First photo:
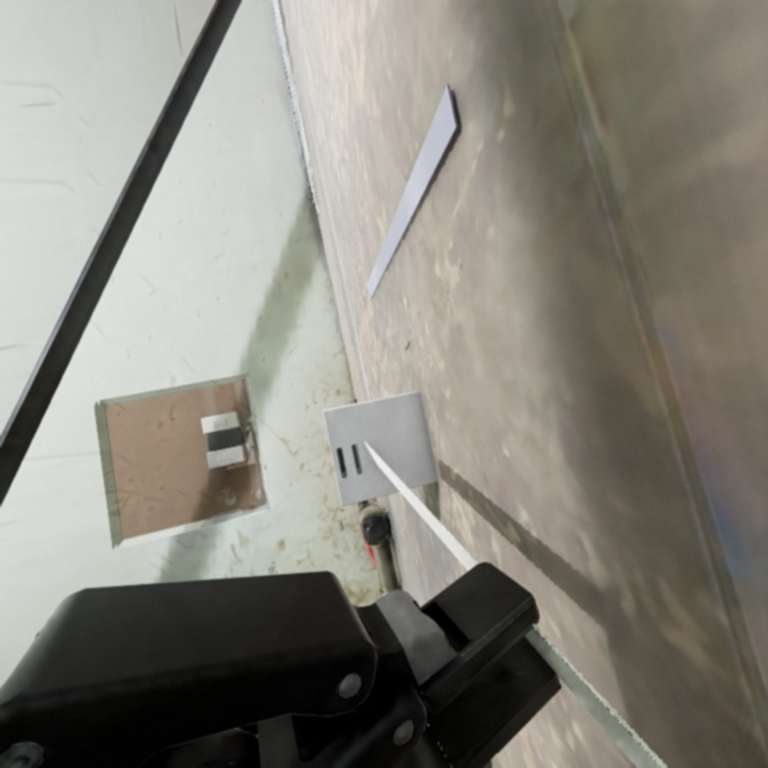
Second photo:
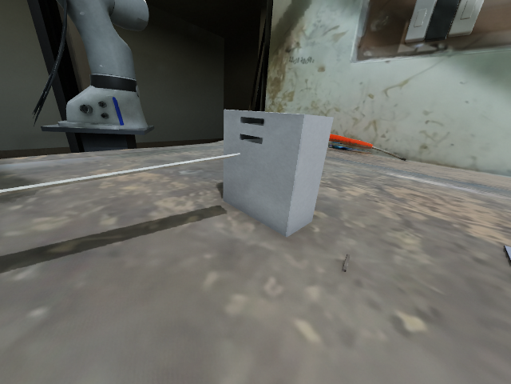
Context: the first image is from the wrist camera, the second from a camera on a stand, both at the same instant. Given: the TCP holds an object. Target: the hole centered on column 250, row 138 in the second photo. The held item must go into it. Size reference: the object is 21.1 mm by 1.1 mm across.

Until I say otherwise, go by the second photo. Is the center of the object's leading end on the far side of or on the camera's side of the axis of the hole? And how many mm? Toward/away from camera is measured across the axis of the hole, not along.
3.9 mm to the camera's side
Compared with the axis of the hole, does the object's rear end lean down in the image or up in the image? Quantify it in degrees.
3 deg down
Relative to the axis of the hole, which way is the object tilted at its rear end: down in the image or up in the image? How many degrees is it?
3 deg down
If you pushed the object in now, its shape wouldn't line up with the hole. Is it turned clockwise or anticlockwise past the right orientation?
It's turned anticlockwise past it.
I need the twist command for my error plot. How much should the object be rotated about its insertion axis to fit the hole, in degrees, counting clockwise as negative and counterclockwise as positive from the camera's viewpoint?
-19°
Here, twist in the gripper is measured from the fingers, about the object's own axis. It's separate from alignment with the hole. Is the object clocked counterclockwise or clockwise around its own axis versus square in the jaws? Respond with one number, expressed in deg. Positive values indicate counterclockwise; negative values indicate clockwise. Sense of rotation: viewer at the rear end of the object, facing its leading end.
10
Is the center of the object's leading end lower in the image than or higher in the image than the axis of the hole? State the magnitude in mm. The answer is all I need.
10.8 mm lower
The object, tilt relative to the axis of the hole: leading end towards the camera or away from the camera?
Towards
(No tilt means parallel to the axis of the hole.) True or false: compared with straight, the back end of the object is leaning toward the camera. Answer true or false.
false
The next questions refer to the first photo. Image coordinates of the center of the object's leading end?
(371, 453)
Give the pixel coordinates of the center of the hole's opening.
(357, 459)
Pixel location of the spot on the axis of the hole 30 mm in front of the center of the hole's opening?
(361, 466)
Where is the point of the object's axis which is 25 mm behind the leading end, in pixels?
(380, 463)
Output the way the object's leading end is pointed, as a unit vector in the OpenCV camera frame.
[-0.30, -0.11, 0.95]
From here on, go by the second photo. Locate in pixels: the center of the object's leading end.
(232, 155)
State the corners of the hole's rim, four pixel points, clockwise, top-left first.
(239, 133), (262, 137), (262, 144), (239, 139)
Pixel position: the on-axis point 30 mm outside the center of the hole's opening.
(216, 140)
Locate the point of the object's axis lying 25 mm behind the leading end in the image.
(196, 161)
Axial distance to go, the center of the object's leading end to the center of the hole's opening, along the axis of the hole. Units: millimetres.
21.0 mm
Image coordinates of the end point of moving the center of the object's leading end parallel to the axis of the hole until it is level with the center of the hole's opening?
(255, 153)
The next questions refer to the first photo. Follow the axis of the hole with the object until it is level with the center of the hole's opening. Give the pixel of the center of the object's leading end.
(367, 449)
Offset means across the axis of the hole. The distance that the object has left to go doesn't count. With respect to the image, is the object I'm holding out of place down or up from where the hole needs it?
up
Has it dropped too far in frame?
No
